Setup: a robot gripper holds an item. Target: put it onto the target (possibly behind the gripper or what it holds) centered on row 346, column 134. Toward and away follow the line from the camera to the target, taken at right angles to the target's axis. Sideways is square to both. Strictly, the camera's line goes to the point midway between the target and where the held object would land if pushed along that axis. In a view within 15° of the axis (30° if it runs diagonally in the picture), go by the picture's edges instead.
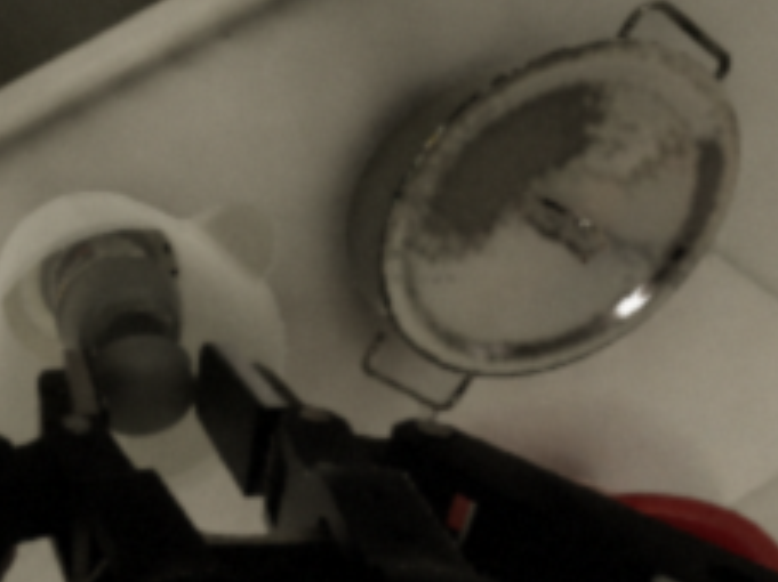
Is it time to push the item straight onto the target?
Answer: Not yet. Tilt the item's rear end 6 degrees to the right and 13 degrees nearer to the camera, pivoting on its leading end. Shift the item 3.4 mm to the right and 4.6 mm nearer to the camera. Then slide it straight on.
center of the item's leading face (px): (136, 379)
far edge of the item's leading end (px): (155, 413)
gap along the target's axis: 9.2 mm
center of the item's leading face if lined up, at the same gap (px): (141, 359)
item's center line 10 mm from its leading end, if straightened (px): (144, 395)
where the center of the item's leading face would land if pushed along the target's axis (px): (130, 364)
